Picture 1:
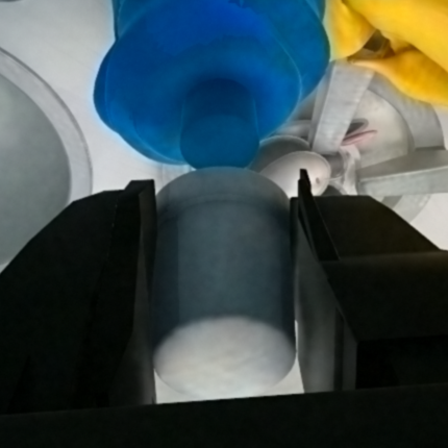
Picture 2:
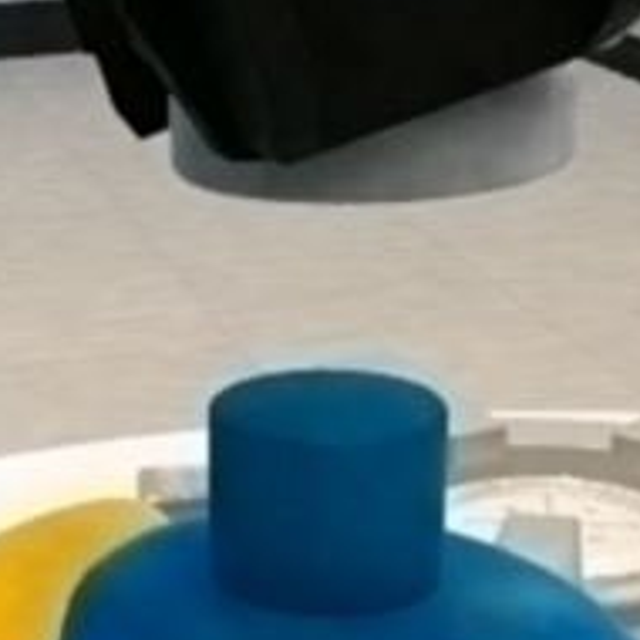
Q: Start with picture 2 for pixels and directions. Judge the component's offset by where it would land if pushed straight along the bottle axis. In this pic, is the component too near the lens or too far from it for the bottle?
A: Too far
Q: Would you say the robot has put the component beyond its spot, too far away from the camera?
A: Yes
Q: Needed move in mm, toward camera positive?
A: 0.8 mm
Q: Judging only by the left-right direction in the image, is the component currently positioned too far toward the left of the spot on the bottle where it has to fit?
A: No
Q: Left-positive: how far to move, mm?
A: 2.6 mm
